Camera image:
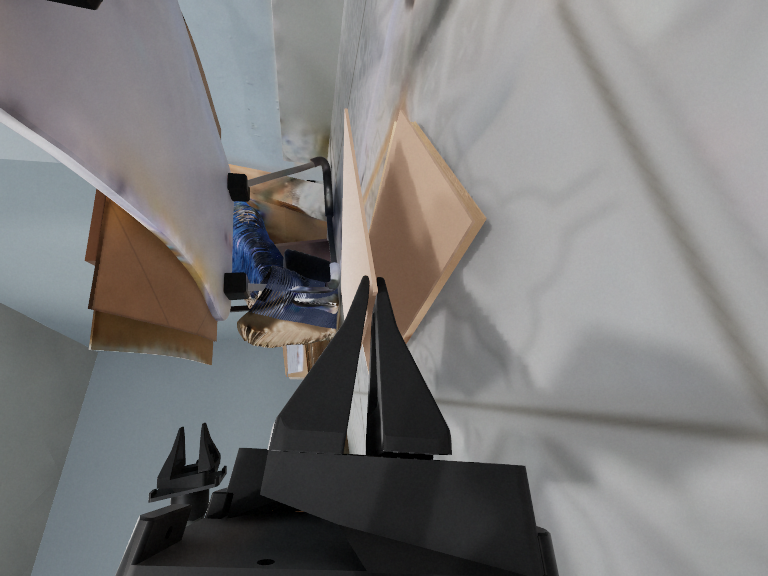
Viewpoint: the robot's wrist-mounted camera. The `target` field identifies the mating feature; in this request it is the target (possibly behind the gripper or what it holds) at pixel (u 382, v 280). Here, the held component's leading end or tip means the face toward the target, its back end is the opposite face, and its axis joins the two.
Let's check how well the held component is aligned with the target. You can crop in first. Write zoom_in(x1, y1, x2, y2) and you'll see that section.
zoom_in(180, 0, 650, 470)
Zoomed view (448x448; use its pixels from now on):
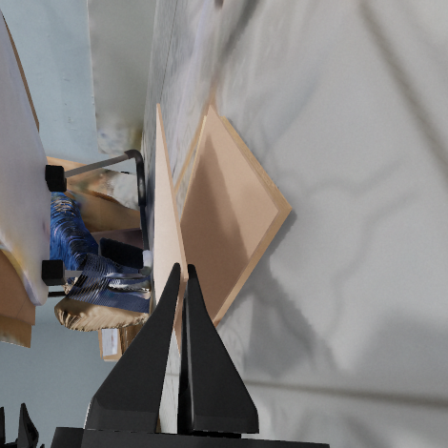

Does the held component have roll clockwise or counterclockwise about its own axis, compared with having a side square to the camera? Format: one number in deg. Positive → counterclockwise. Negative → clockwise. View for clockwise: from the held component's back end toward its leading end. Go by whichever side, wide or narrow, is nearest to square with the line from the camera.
+26

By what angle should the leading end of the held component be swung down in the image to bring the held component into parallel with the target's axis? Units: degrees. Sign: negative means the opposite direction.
+1

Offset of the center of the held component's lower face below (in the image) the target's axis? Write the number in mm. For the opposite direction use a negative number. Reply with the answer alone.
+6.9

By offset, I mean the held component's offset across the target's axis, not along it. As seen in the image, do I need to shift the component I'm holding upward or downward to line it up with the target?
upward

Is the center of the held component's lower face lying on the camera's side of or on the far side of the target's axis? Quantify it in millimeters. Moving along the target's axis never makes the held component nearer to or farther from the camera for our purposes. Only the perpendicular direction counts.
Hard to tell from this view: somewhere between 10.0 mm to the camera's side and 5.0 mm to the far side. I'd look again from closer, or from another side.

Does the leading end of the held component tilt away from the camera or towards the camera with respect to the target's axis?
towards

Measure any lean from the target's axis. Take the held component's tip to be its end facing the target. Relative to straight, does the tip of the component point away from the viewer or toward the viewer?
toward

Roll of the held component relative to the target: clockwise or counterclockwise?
clockwise

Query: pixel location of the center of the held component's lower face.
(162, 275)

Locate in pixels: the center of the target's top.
(192, 267)

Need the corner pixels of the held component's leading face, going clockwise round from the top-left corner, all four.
(159, 98), (188, 277), (163, 362), (154, 274)

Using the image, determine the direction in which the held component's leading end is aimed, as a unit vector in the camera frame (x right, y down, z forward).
[0.98, -0.07, 0.20]

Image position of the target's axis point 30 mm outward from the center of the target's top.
(164, 268)

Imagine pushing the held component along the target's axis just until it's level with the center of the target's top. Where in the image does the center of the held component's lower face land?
(193, 273)
